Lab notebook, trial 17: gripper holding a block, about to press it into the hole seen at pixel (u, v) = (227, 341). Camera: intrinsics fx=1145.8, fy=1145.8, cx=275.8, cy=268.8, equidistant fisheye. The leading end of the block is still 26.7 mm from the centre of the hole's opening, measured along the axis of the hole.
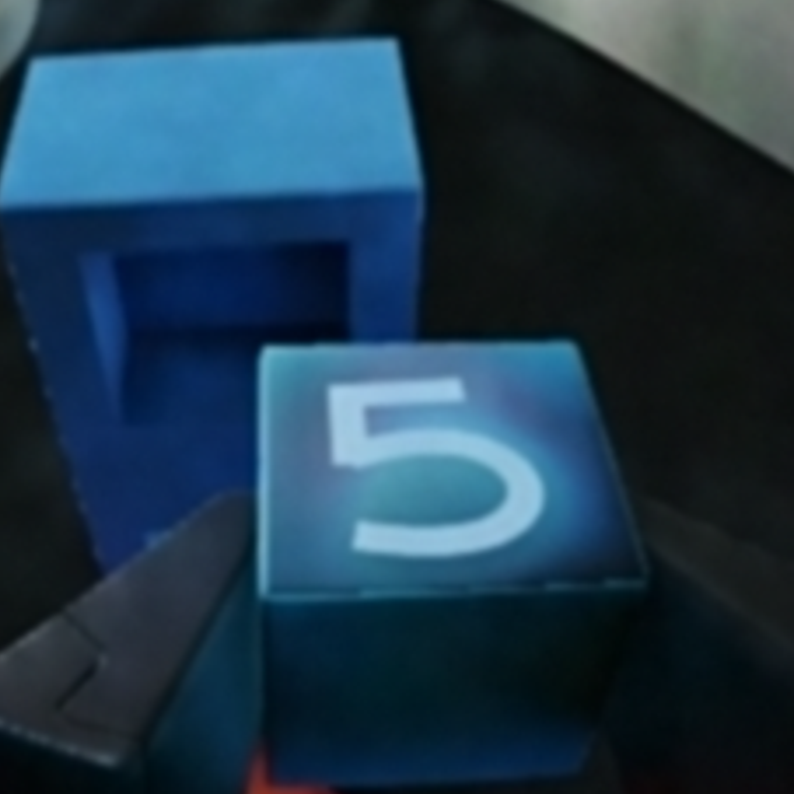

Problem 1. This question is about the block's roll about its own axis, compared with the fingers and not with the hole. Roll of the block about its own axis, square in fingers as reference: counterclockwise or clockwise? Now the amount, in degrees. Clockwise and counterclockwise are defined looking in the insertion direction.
clockwise, 1°
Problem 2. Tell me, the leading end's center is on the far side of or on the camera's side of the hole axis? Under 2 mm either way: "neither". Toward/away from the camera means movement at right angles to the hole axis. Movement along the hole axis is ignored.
camera's side
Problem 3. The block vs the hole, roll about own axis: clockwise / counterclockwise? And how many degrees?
clockwise, 2°
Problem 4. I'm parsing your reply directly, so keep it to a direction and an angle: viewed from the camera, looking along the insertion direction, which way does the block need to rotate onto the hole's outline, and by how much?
counterclockwise 2°
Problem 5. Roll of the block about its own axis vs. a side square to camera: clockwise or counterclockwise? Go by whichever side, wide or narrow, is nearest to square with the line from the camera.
clockwise
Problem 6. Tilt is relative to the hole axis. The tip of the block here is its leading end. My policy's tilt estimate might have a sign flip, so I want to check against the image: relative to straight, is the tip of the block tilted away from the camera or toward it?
The tip is tilted away from the camera.
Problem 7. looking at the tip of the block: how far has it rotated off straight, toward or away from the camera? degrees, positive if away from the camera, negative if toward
+8°
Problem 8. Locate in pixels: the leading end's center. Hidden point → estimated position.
(410, 454)
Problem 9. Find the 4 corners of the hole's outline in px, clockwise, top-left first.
(77, 252), (357, 239), (356, 417), (117, 427)
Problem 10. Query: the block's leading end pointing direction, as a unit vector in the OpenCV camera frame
[-0.01, -0.58, 0.82]
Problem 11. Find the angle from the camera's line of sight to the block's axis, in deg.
45°
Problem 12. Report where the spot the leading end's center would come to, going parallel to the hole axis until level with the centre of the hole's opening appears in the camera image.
(388, 272)
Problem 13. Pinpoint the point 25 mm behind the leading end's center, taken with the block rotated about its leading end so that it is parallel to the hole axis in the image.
(434, 676)
